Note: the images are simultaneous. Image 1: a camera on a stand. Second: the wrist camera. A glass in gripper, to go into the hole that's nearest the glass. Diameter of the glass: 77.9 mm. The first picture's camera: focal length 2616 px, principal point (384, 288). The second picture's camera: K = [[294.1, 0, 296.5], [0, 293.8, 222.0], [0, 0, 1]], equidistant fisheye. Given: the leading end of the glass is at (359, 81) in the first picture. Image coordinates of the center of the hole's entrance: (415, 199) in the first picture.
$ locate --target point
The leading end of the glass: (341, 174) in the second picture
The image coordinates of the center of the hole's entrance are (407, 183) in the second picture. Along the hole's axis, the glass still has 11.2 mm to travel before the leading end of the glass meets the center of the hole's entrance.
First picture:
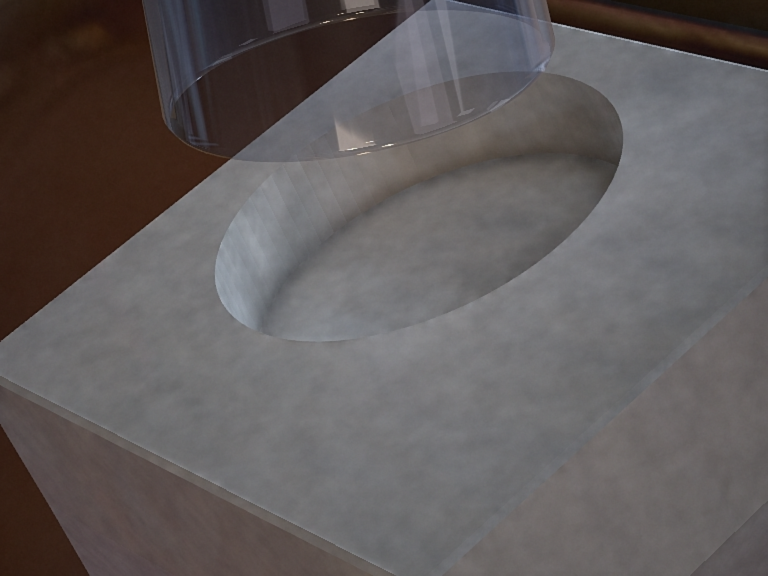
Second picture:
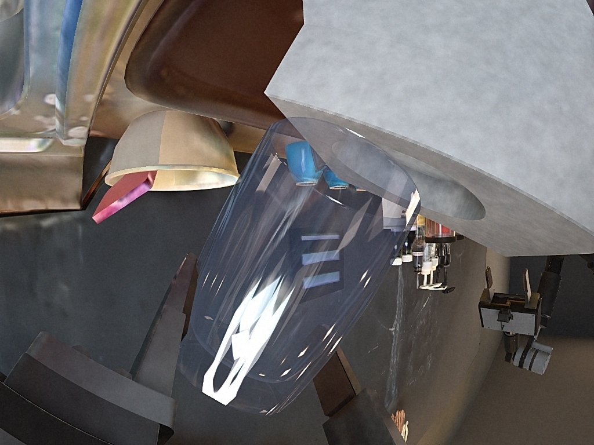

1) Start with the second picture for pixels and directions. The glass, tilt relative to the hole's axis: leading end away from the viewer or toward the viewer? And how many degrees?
Away, 14°

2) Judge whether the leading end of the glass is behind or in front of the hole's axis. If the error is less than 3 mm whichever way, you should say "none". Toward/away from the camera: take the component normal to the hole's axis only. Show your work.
The second picture: leading end at (341, 174), hole at (407, 183)
The first picture: leading end at (359, 81), hole at (415, 199)
Let g be the gap along the axis, d the offset away from the second picture's camera, and s the offset to the right in the second picture
s ≈ -30.4 mm
In the second picture it looks 8.0 mm out along the axis: 0.97 g + 0.23 d + 0.02 s = 8.0
In the first picture it looks -0.3 mm across the axis (right is positive): -0.95 d + 0.3 s = -0.3
Solving: g = 11.1 mm, d = -9.3 mm
=> In front

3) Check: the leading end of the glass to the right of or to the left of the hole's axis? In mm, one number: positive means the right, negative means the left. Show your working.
Leading end at (341, 174), hole at (407, 183)
Gap along the axis ≈ 11.2 mm
Pushed straight in, it lands at (351, 152)
Its miss has a component of 64.1 px to the left
Scale that way ≈ 2.11 px/mm
Offset = 64.1 / 2.11 = 30.4 mm
=> -30.4
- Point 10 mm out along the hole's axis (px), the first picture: (395, 157)
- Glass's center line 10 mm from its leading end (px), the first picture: (349, 34)
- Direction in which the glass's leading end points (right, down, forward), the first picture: [0.18, 0.89, 0.42]
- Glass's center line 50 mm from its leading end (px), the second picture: (287, 271)
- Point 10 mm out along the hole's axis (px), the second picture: (399, 202)
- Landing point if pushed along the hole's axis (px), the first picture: (380, 127)

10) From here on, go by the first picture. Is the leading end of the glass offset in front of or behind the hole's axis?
Behind

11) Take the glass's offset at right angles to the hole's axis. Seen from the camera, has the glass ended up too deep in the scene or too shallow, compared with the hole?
Too deep
